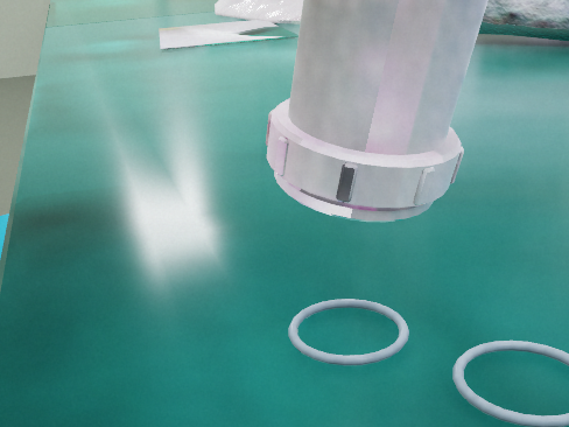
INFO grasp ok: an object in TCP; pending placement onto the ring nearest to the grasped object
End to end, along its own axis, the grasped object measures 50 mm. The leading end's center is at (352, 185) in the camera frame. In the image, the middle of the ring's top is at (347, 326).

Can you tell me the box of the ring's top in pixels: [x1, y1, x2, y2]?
[287, 297, 408, 359]
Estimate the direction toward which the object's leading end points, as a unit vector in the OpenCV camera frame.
[-0.10, 0.77, 0.62]
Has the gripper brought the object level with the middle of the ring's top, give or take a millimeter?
No
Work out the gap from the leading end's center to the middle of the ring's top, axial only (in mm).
31.3
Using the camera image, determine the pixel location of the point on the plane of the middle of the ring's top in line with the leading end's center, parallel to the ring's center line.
(350, 343)
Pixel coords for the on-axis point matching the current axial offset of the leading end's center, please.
(350, 173)
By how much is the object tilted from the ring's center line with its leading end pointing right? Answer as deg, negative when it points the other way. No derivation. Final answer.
-11
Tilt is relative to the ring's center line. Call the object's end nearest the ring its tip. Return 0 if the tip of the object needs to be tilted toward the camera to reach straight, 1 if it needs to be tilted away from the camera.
0
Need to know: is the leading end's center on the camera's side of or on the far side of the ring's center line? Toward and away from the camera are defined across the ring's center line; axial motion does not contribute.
Camera's side
